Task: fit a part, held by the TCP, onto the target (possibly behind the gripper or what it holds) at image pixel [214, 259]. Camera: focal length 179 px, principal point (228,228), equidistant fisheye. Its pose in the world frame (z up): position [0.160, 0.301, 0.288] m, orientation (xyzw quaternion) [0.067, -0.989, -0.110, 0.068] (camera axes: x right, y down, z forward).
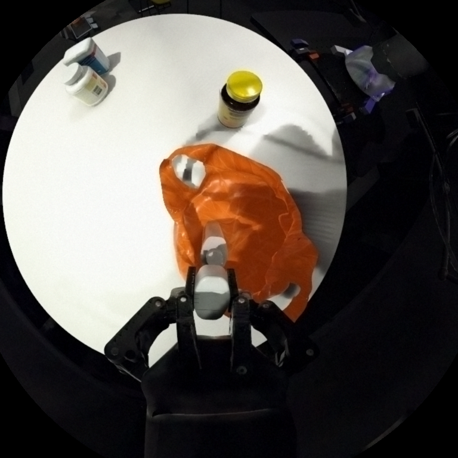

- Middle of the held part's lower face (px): (210,286)
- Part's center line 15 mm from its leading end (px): (211,296)
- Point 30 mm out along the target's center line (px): (216,271)
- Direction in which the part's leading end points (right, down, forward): [-0.12, -0.26, 0.96]

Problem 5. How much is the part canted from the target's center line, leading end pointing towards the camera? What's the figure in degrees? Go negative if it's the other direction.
2

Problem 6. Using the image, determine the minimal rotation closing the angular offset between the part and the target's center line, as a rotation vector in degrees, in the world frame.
[2, 0, 0]

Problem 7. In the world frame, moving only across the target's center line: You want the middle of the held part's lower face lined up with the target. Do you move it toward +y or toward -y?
-y

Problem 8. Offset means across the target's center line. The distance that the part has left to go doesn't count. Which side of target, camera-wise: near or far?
Far.

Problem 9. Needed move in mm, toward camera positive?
9.9 mm

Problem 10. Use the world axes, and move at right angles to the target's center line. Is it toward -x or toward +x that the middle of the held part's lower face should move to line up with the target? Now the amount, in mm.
4.1 mm -x

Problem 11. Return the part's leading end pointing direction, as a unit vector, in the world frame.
[0.00, -0.04, -1.00]
